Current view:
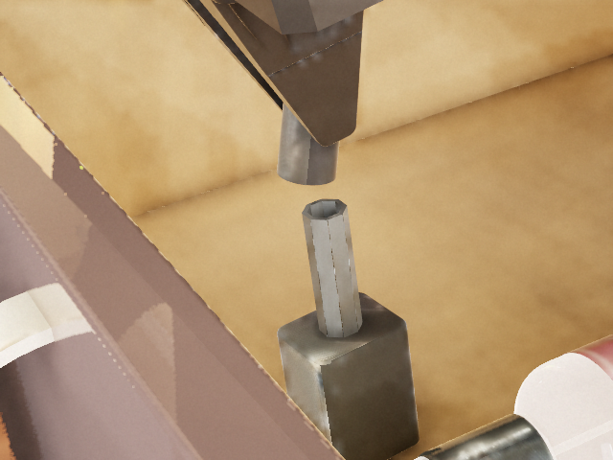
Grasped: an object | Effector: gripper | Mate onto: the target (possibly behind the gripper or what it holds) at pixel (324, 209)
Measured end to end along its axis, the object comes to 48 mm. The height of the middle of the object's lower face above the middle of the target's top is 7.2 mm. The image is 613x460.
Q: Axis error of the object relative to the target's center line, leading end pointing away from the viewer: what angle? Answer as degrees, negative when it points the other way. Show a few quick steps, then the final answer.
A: If it were straight, the object would be seen about 63° from end-on
It's seen about 68° from end-on
Its back end leans 68 - 63 = 5° away from the viewer, so its leading end points toward the viewer
Final answer: -5

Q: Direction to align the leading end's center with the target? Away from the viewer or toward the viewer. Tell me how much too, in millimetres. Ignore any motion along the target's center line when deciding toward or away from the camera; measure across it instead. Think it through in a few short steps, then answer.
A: Leading end at (306, 173), target at (324, 209)
Gap along the axis ≈ 7.2 mm
Pushed straight on, it lands at (309, 195)
Its miss has a component of 15.3 px away from the viewer
Scale that way ≈ 1.65 px/mm
Offset = 15.3 / 1.65 = 9.3 mm
Final answer: toward, 9.3 mm

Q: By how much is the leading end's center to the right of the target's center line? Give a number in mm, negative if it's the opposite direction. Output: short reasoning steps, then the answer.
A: Leading end at (306, 173), target at (324, 209)
Gap along the axis ≈ 7.2 mm
Pushed straight on, it lands at (309, 195)
Its miss has a component of 12.5 px to the left
Scale that way ≈ 3.51 px/mm
Offset = 12.5 / 3.51 = 3.6 mm
Final answer: -3.6

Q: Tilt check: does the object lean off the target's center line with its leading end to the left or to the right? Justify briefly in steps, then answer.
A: Leading end at (306, 173)
10 mm back along its center line: (309, 140)
If it were straight, that would be at (301, 142)
The difference has a component of 7.8 px to the right
At about 3.54 px/mm, that's 7.8 / 3.54 = 2.2 mm
Its back end leans asin(2.2 / 10) = 13° that way, so its leading end points to the left
Final answer: left
